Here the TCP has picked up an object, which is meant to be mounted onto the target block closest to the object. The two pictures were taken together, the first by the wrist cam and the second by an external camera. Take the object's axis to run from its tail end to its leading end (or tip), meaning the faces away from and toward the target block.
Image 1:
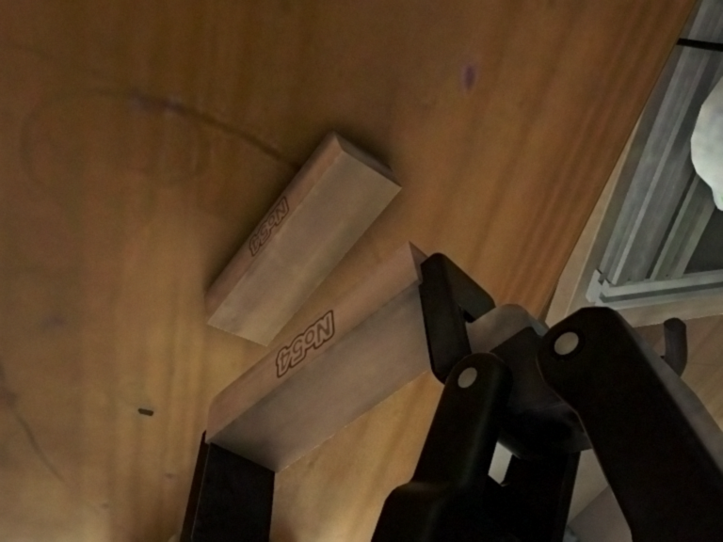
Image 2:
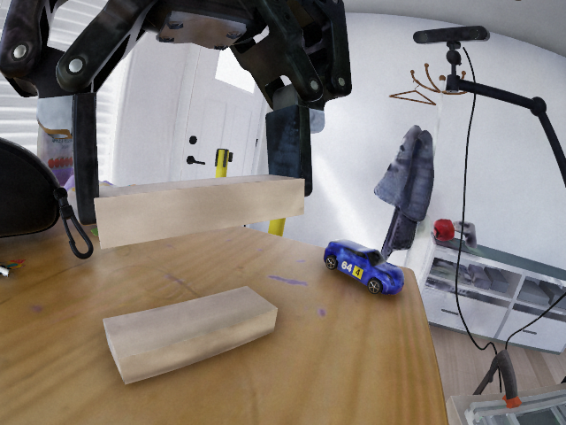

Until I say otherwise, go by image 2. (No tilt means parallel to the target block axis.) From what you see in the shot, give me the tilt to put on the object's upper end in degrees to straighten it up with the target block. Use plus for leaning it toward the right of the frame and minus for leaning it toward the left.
8.1°
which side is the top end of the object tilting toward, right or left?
left
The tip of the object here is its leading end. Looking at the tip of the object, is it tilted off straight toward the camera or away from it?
Toward
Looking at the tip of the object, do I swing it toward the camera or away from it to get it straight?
Away
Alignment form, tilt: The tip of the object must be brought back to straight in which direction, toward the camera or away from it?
The tip must be brought back 3.3° away from the camera.
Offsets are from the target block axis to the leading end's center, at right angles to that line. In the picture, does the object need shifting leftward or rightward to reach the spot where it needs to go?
It needs shifting leftward.
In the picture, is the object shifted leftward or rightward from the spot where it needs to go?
It's shifted rightward.
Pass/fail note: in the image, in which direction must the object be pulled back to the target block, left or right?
Left
